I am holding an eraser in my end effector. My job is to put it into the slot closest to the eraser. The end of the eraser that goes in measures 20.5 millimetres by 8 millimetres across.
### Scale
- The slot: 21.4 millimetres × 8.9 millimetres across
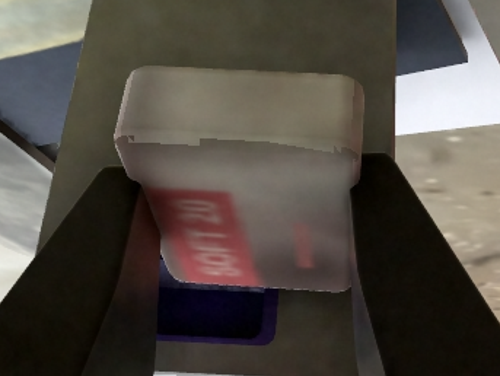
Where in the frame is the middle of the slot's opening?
(172, 296)

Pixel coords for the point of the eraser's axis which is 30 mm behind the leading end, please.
(240, 115)

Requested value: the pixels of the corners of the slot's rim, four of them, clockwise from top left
(88, 256), (266, 264), (260, 339), (74, 330)

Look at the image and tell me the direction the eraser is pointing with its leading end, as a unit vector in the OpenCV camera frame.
[0.02, 0.57, 0.82]

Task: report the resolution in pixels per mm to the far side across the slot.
8.2

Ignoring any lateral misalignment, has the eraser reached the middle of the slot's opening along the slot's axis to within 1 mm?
No

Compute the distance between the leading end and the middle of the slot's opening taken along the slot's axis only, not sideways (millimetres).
6.9 mm

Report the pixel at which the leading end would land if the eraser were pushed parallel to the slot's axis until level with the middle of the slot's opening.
(268, 277)

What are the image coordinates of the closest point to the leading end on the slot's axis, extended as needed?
(163, 276)

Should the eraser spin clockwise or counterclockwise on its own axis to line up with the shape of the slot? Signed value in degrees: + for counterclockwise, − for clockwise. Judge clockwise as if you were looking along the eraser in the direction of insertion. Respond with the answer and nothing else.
1

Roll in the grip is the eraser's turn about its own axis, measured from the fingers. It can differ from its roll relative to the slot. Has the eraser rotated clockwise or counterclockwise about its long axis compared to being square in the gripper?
Clockwise

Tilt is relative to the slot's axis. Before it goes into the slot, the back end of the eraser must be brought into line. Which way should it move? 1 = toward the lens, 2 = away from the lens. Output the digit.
1

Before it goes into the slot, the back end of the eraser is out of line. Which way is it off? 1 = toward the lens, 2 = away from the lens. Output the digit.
2
